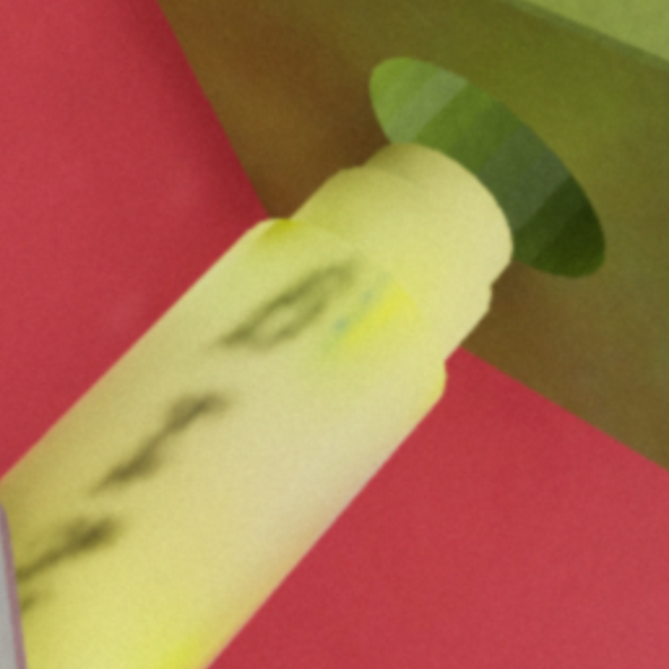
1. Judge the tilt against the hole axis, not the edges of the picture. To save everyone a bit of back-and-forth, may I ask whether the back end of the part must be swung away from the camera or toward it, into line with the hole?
Away

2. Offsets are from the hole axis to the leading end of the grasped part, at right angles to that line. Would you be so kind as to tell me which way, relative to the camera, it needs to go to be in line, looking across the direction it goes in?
Toward the camera

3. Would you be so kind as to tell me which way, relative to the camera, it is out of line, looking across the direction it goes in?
Away from the camera
